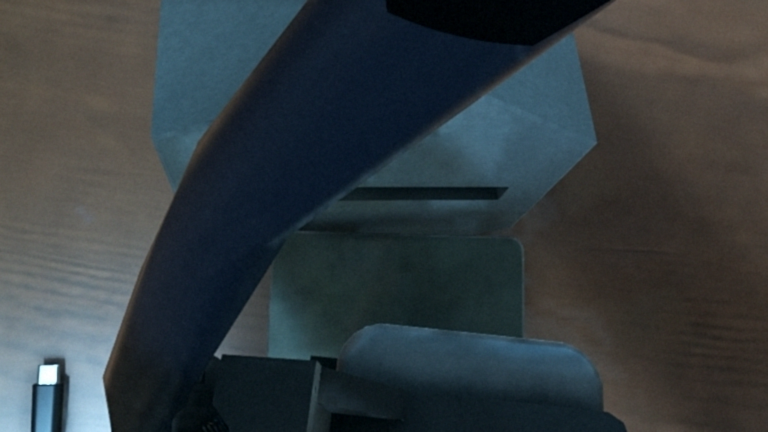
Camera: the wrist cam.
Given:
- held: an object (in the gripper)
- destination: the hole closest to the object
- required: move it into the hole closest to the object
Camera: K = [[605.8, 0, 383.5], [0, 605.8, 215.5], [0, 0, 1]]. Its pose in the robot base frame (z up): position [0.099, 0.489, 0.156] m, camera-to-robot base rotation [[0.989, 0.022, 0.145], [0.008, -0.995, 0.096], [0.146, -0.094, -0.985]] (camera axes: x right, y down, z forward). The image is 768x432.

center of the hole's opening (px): (370, 193)
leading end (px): (398, 234)
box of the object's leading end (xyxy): [277, 229, 519, 239]
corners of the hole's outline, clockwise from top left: (224, 186), (509, 186), (498, 200), (227, 201)
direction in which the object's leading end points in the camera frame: [0.03, -0.99, 0.16]
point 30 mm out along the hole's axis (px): (377, 298)
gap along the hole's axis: 4.5 mm
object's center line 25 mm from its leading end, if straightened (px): (404, 313)
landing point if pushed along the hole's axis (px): (397, 221)
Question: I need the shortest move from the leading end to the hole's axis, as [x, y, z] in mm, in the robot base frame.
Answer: [-11.2, 5.6, 21.5]
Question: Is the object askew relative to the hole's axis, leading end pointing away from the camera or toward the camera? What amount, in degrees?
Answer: toward, 12°
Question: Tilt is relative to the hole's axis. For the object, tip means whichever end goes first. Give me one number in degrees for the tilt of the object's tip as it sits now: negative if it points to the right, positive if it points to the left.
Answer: -6°
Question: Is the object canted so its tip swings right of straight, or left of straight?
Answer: Right
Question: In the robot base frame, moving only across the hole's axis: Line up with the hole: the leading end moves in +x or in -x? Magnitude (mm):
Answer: -x, 11.2 mm
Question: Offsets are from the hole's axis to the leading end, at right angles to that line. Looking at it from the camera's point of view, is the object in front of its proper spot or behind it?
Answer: behind
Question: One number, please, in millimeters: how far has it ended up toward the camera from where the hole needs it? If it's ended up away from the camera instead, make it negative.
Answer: -23.9 mm
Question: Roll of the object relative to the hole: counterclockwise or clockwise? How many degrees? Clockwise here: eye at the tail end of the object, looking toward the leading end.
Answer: counterclockwise, 10°
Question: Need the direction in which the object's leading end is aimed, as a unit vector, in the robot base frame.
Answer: [0.03, 1.00, -0.06]
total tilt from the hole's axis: 13°
